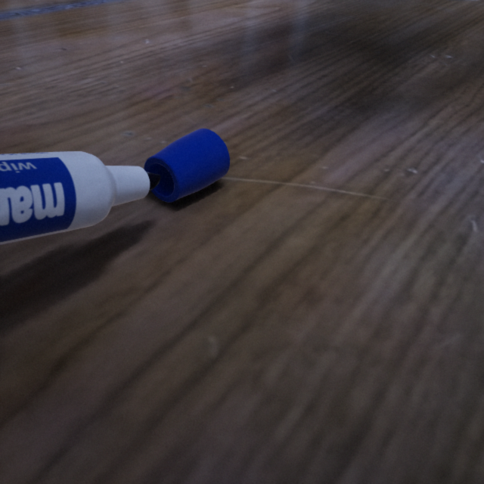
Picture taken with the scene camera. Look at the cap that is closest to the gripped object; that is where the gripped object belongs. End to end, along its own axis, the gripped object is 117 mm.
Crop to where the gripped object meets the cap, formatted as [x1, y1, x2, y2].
[50, 110, 230, 290]
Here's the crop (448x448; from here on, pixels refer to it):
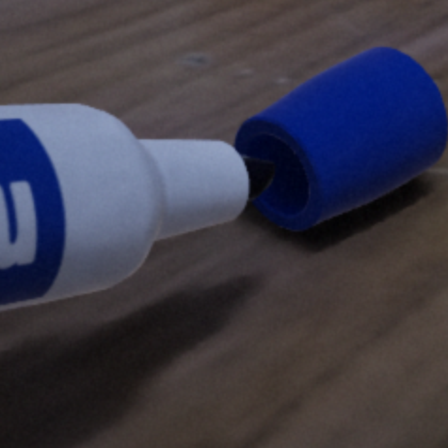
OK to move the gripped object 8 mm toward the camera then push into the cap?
No. That move goes the wrong way. Tilt the gripped object's tail end 14° down in the image and 11° away from the camera, pivoting on its leading end. Shift the gripped object 8 mm away from the camera. Then push it straight in.
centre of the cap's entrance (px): (275, 175)
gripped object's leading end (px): (272, 178)
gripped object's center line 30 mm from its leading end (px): (53, 206)
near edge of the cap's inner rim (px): (299, 163)
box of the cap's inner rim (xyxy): [245, 135, 307, 215]
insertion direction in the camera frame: [0.59, -0.46, 0.66]
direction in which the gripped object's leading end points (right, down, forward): [0.55, -0.19, 0.81]
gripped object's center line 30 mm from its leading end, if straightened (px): (57, 294)
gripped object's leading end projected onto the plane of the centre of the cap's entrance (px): (313, 156)
